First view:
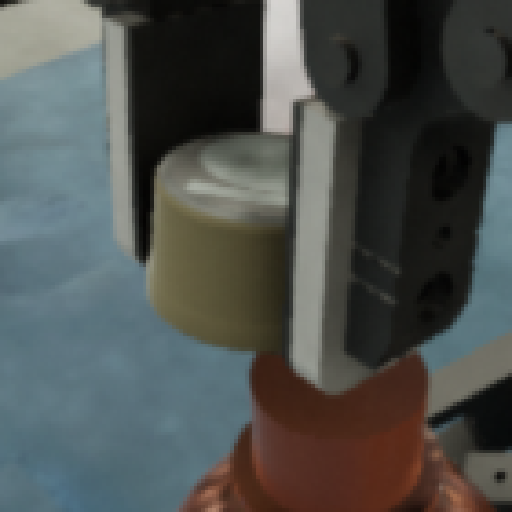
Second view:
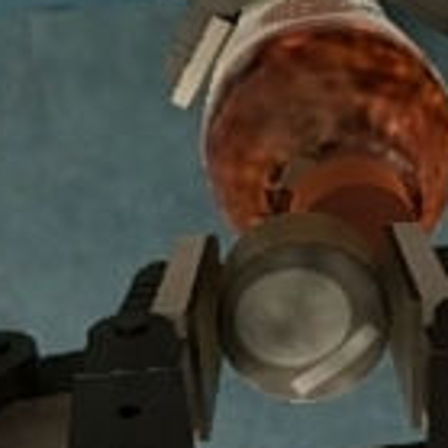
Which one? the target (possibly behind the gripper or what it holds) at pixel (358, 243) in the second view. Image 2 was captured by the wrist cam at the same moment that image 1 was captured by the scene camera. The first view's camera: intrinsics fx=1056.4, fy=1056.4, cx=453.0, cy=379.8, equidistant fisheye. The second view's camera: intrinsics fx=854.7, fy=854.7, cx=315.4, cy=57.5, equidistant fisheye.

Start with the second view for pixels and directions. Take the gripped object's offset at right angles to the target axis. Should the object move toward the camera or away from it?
toward
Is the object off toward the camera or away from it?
away
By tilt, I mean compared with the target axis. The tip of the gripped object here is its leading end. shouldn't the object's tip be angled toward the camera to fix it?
yes
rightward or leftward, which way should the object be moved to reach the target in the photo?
rightward
